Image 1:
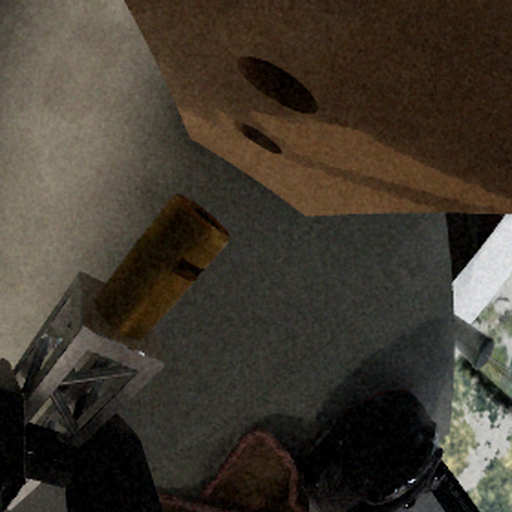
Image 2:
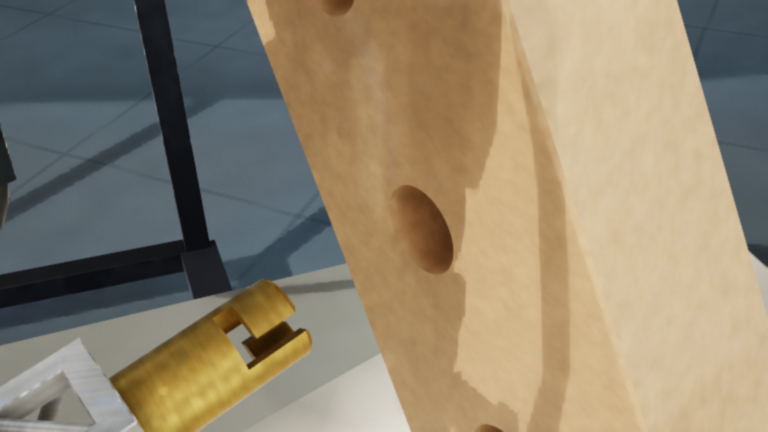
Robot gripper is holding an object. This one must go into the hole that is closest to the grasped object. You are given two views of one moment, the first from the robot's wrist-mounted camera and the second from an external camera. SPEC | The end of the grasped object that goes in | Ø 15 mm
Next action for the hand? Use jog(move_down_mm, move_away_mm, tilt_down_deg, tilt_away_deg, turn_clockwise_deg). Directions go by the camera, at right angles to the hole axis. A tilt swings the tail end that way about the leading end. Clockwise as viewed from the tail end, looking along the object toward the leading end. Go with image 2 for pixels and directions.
jog(-2.2, 1.0, -6, -8, 0)
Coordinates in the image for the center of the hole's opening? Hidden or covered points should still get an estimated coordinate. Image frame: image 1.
[276, 85]
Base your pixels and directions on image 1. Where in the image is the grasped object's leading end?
[204, 214]
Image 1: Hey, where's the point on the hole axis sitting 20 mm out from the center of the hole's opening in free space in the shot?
[228, 162]
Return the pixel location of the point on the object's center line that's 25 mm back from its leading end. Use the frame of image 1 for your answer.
[134, 299]
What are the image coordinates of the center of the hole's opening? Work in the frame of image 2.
[420, 230]
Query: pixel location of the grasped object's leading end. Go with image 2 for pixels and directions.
[288, 313]
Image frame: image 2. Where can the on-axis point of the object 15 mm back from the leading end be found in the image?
[213, 364]
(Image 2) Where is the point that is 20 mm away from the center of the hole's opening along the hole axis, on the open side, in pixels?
[335, 274]
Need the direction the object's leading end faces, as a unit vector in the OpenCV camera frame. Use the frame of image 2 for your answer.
[0.78, -0.51, 0.37]
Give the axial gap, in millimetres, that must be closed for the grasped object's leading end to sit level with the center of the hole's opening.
31.6 mm
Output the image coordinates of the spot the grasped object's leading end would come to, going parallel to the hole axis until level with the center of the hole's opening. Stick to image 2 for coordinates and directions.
[428, 239]
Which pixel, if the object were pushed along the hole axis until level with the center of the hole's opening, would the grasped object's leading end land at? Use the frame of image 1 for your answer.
[282, 92]
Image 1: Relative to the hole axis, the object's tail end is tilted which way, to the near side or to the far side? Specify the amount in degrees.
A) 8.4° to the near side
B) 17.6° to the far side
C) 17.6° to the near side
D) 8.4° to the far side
D
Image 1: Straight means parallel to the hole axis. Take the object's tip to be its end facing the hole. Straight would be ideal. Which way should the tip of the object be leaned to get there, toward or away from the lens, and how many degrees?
Away from the lens, 8.4°
